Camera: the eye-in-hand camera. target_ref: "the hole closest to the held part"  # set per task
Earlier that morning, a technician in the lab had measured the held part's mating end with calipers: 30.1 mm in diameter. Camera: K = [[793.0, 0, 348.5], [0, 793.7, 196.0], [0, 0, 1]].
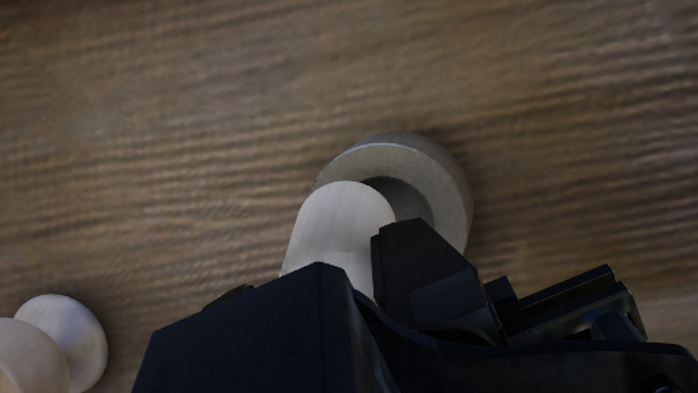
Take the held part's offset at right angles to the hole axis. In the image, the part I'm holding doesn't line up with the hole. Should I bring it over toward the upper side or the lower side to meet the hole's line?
lower
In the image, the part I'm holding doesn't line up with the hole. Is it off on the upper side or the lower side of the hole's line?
upper
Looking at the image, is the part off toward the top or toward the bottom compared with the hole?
It's off toward the top of the image.
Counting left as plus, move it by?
-8.6 mm
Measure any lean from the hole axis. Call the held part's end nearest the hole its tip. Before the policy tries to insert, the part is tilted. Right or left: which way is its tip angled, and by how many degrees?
Left, 11 degrees
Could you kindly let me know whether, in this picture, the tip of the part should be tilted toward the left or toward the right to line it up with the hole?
The tip should be tilted toward the right.
